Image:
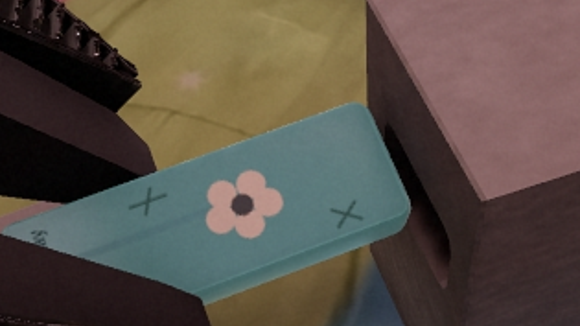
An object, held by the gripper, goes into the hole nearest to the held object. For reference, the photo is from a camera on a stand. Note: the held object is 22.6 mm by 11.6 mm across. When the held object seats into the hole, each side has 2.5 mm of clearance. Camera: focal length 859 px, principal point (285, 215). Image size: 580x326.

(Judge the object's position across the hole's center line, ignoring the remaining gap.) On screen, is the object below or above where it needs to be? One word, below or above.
above
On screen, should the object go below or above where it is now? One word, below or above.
below
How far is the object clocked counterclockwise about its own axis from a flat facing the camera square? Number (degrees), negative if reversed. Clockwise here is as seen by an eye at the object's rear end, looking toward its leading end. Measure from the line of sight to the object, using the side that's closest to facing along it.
17
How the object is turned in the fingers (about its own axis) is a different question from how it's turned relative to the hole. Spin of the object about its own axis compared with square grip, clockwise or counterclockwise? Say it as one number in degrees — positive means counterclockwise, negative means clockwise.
-15
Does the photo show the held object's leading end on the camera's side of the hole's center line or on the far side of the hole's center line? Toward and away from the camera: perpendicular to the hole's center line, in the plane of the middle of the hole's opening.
far side
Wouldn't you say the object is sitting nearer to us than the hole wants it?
No
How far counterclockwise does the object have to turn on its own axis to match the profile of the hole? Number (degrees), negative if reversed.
19
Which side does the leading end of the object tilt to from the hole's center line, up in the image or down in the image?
up
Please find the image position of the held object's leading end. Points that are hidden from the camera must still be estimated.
(387, 162)
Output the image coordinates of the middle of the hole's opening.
(415, 204)
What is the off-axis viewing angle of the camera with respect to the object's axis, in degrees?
77 degrees
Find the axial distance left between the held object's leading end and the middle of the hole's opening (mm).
2 mm
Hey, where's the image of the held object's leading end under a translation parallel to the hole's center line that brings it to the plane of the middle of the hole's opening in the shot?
(396, 159)
